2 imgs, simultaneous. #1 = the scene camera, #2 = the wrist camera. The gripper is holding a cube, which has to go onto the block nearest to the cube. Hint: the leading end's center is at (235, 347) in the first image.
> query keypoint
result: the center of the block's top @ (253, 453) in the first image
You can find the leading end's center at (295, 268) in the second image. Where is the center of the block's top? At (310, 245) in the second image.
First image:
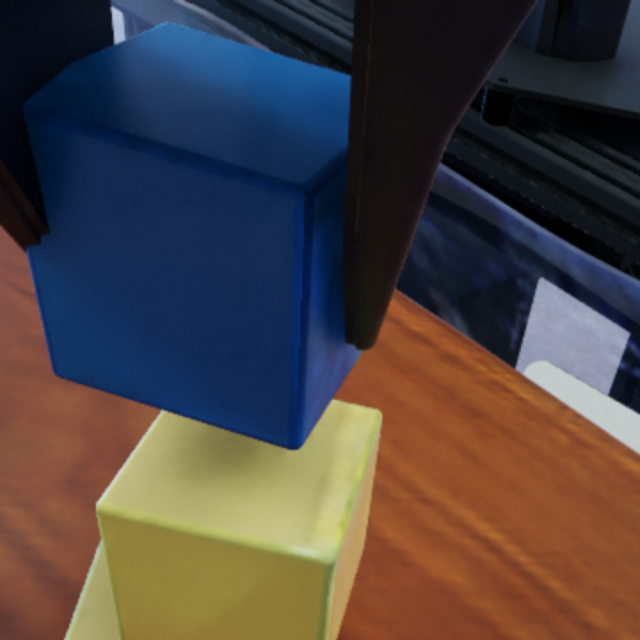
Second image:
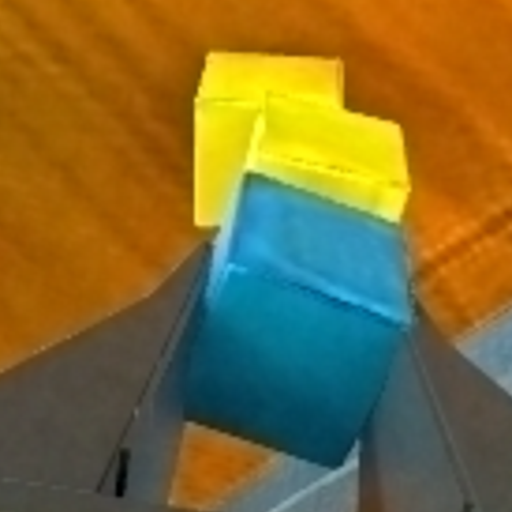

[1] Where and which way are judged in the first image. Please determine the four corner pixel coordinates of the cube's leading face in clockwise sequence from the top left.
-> (48, 378), (185, 260), (387, 322), (298, 456)
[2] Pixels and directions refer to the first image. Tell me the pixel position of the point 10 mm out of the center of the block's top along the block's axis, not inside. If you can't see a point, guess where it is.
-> (253, 391)
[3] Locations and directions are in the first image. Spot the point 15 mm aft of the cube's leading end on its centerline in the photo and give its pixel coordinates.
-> (232, 231)
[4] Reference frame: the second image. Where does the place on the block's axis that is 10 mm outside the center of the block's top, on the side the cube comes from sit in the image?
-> (309, 273)
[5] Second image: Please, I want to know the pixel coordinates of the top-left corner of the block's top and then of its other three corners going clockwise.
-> (250, 149), (412, 186), (365, 331), (216, 298)
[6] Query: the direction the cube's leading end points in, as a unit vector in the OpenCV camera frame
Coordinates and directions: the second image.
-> [0.07, -0.54, 0.84]
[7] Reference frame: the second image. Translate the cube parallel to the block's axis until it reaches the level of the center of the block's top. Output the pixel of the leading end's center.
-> (298, 229)
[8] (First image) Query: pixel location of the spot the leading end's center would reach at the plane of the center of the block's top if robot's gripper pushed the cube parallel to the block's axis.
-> (237, 436)
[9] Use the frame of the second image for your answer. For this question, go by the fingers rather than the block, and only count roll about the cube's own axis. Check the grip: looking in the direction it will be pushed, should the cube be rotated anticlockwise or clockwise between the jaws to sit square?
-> It should be rotated anticlockwise between the jaws.
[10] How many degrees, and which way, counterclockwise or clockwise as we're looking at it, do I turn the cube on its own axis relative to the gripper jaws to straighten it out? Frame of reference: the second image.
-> 12 degrees counterclockwise
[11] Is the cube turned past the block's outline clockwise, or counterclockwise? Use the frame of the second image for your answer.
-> clockwise
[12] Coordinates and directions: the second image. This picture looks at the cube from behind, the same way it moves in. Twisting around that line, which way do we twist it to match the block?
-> Counterclockwise.
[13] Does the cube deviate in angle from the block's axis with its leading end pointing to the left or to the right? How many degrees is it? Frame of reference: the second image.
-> 0°
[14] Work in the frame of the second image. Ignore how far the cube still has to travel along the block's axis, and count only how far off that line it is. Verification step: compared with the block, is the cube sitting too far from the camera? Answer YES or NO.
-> NO
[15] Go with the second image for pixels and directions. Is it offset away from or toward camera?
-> Toward
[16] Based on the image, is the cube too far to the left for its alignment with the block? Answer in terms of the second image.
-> Yes
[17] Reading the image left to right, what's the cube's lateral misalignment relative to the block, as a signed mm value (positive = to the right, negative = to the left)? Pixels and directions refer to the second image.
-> -2 mm
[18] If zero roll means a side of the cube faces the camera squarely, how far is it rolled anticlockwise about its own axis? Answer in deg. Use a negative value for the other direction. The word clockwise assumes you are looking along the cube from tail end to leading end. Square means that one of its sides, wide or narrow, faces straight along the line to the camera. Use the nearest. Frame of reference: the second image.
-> -17
